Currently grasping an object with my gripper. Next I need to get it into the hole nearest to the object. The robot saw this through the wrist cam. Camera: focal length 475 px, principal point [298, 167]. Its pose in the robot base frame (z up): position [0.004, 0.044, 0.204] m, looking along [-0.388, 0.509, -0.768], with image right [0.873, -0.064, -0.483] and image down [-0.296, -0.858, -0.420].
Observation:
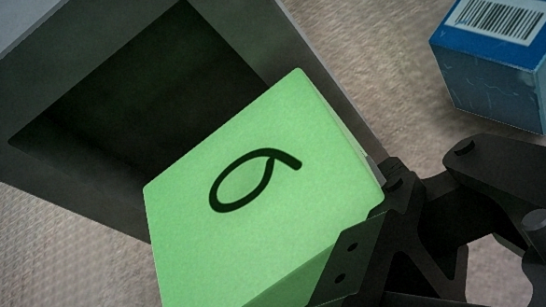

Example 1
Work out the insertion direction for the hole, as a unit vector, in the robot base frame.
[-0.32, 0.95, 0.00]
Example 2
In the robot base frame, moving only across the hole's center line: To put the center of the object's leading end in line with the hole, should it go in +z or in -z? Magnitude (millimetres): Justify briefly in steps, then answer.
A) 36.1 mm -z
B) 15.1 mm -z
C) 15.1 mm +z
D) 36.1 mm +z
Move right ≈ -29.7 mm, along [0.86, 0.29, -0.42]
Move away from the camera ≈ -26.0 mm, along [-0.40, -0.14, -0.91]
z: -29.7 × -0.42 + -26.0 × -0.91 = 36.1 mm
So: D
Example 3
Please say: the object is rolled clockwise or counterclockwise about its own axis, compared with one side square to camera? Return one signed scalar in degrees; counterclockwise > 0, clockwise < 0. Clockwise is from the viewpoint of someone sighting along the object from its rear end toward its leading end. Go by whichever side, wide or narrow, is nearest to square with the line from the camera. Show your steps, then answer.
Across its leading end, its midline runs from [202, 226] to [343, 123]
Square to the camera, that would run from [187, 212] to [351, 140]
So it's rolled about 18° counterclockwise
So: 18
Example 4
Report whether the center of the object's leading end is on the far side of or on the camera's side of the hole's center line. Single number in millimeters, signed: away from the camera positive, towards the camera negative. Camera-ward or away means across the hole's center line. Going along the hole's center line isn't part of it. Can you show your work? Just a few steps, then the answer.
Leading end at [270, 176], hole at [171, 132]
Gap along the axis ≈ 13.9 mm
Pushed straight in, it lands at [260, 151]
Its miss has a component of 46.3 px away from the camera
Scale that way ≈ 1.78 px/mm
Offset = 46.3 / 1.78 = 26.0 mm
So: 26.0
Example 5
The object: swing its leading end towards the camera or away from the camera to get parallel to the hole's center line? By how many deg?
7 deg towards
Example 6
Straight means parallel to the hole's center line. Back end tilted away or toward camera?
toward
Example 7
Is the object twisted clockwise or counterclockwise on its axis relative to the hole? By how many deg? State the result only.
1 deg clockwise
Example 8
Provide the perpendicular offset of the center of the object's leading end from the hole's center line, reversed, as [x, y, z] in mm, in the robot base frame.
[-15.1, -5.2, 36.1]
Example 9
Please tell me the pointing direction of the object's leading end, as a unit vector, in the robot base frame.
[-0.37, 0.92, -0.11]
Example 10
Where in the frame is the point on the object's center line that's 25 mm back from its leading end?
[290, 221]
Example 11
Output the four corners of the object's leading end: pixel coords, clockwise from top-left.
[139, 185], [297, 64], [377, 168], [250, 257]
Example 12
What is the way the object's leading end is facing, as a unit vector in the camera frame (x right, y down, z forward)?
[-0.33, -0.64, 0.70]
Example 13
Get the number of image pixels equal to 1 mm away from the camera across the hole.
2.0
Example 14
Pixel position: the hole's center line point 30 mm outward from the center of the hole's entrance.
[188, 194]
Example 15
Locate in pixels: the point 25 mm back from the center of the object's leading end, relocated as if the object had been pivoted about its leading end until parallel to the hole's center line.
[291, 225]
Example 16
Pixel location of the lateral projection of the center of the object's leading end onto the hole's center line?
[178, 159]
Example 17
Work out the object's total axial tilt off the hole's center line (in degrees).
7
